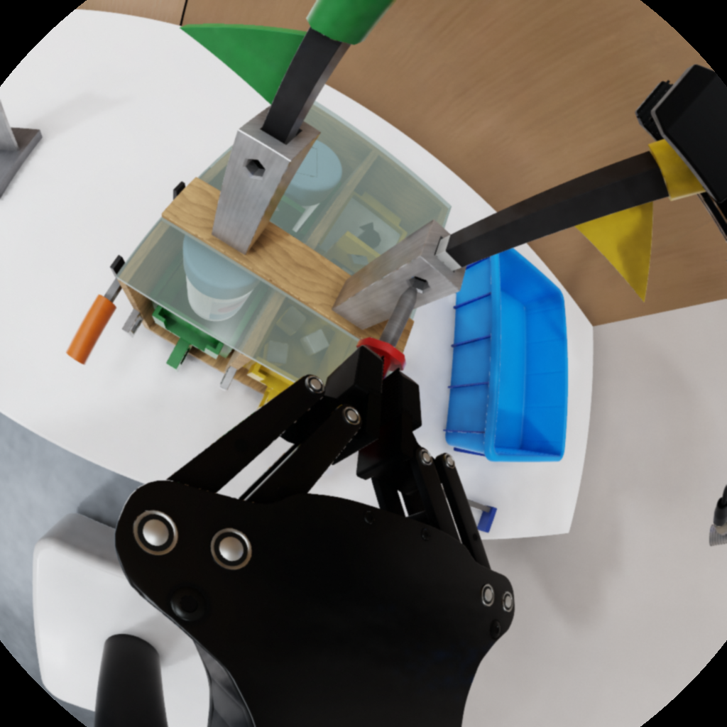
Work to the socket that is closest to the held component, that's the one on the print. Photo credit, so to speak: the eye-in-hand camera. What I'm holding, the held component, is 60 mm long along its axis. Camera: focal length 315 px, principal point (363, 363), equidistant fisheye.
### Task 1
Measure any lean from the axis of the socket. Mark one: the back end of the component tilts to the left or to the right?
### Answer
left
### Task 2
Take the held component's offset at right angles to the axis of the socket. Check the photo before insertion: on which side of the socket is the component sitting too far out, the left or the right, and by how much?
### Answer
The left, 1.3 mm
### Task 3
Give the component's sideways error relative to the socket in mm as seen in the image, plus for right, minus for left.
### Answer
-1.3 mm
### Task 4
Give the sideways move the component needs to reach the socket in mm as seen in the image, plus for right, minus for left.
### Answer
+1.3 mm
